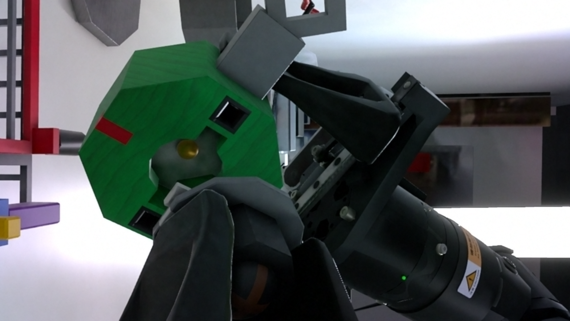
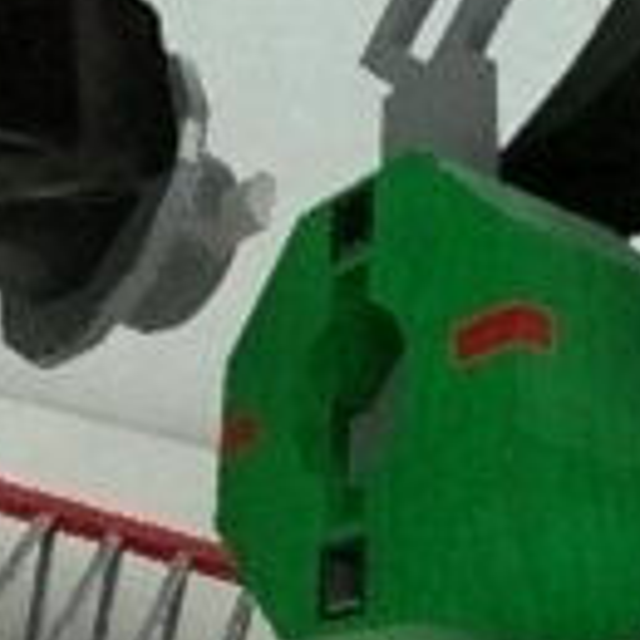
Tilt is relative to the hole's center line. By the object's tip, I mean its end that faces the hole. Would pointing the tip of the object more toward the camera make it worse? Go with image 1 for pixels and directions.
No
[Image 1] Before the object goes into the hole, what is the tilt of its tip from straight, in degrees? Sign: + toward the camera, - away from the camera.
-2°
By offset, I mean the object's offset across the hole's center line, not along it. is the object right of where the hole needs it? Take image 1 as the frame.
yes
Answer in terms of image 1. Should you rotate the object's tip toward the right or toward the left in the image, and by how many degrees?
Toward the right, 7°
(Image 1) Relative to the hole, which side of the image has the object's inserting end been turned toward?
Left
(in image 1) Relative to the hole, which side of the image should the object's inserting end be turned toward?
Right
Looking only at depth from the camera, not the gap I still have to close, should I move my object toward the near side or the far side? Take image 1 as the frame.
Toward the far side.
